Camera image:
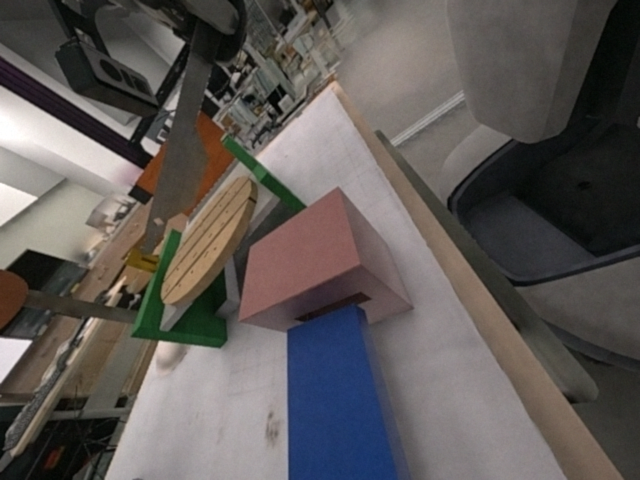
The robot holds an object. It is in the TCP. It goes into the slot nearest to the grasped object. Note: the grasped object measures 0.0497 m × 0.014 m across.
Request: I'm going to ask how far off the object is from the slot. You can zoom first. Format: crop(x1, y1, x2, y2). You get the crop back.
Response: crop(180, 240, 420, 480)
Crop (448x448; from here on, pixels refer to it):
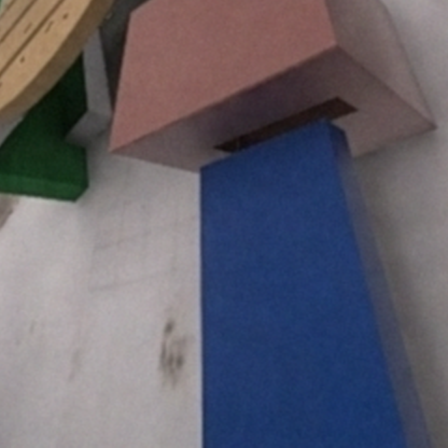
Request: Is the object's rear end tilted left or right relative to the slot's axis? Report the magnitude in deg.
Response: 1 degree right
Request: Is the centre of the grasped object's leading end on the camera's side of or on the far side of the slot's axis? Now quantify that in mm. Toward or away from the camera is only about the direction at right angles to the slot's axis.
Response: 3.7 mm to the far side
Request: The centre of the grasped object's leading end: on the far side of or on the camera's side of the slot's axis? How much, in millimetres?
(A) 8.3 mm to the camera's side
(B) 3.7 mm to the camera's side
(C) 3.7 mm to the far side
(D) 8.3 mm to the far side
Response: C
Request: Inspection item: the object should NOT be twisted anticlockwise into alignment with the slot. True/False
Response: False
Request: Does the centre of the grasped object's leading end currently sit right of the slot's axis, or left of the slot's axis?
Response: left
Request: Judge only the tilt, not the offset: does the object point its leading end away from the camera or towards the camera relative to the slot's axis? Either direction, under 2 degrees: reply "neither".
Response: neither
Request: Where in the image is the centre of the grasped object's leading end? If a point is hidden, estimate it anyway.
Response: (269, 149)
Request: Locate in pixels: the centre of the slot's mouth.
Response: (281, 129)
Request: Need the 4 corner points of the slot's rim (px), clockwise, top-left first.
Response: (210, 147), (337, 96), (359, 110), (238, 156)
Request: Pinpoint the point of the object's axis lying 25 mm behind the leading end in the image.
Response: (281, 237)
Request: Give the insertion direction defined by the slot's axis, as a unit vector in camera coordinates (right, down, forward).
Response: [-0.10, -0.75, 0.65]
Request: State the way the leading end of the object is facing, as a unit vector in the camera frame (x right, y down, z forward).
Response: [-0.12, -0.74, 0.66]
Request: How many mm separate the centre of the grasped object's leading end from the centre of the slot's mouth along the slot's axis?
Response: 4.3 mm
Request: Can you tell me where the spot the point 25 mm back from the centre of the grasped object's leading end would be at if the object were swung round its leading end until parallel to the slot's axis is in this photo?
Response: (279, 237)
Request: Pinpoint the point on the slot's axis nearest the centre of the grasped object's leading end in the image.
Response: (283, 143)
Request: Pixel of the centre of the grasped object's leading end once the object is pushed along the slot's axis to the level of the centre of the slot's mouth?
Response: (267, 136)
